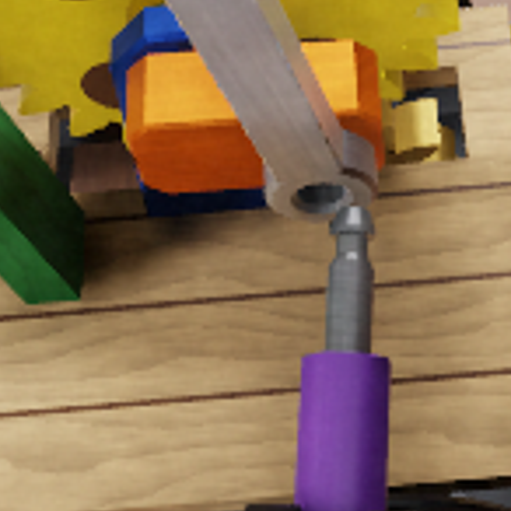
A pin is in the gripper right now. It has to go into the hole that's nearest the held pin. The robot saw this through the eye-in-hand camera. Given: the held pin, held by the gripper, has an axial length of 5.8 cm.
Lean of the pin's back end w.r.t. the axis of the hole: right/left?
Left
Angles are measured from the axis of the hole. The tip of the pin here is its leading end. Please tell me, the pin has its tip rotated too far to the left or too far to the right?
Too far to the right.
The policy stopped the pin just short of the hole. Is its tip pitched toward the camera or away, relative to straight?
Its tip is pitched toward the camera.
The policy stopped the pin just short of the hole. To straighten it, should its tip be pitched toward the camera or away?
Its tip should be pitched away from the camera.
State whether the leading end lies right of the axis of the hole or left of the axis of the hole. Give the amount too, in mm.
Right, 4.1 mm
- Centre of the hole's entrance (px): [321, 198]
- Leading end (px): [353, 210]
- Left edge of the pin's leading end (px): [333, 209]
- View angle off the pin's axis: 73.2 degrees
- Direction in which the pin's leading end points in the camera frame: [0.04, -0.95, 0.31]
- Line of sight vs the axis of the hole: 61.9 degrees
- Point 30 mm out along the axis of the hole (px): [334, 416]
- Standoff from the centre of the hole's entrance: 2.1 mm
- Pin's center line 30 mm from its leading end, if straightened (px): [369, 430]
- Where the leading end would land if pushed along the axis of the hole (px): [352, 196]
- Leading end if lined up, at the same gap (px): [322, 212]
